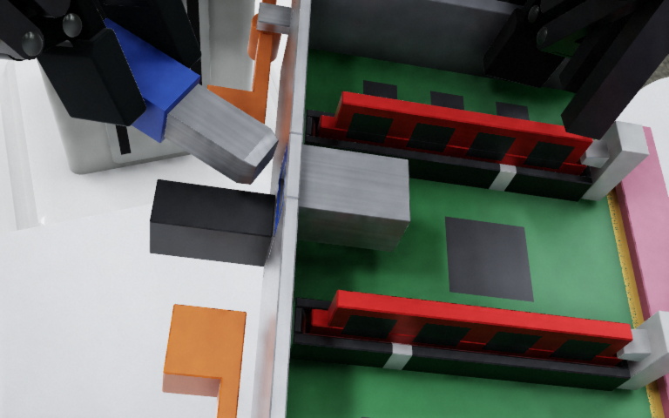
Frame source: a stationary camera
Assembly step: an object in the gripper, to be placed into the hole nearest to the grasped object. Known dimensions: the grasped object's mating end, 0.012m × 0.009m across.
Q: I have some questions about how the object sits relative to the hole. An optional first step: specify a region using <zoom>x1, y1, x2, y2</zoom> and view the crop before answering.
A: <zoom>60, 20, 310, 270</zoom>
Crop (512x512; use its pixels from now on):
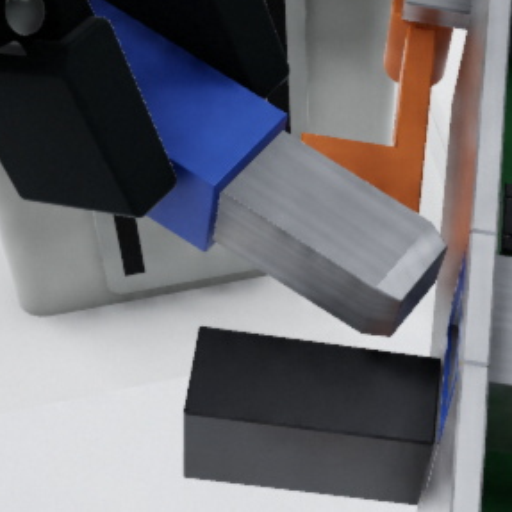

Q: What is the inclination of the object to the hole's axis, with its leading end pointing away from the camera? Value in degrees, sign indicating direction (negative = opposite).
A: -14

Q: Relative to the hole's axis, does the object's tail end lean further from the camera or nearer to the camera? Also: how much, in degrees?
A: 14 deg further
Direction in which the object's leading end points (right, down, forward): [0.85, 0.53, -0.06]
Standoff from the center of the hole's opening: 4.2 mm

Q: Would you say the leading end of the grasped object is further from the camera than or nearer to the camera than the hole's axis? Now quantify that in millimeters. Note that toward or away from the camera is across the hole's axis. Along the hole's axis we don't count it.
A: Hard to tell from this view: somewhere between 1.0 mm further and 12.0 mm further. I'd look again from closer, or from another side.

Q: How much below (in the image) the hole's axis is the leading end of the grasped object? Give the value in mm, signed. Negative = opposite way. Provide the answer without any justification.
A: -5.5

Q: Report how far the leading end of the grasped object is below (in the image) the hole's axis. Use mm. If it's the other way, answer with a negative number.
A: -5.5
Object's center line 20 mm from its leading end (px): [269, 198]
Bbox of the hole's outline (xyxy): [441, 272, 463, 422]
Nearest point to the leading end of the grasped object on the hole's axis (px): [414, 342]

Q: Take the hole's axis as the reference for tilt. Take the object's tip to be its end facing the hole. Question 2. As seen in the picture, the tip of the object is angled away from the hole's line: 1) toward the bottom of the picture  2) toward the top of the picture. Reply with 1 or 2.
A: 1
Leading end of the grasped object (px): [419, 292]
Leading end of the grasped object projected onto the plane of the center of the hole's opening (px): [457, 298]

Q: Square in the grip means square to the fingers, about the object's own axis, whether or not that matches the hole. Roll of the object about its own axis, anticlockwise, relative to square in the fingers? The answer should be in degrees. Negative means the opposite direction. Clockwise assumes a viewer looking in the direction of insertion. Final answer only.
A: 0
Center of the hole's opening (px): [452, 347]

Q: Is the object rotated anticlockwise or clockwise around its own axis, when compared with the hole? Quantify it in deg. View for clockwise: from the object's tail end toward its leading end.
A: 1 deg anticlockwise
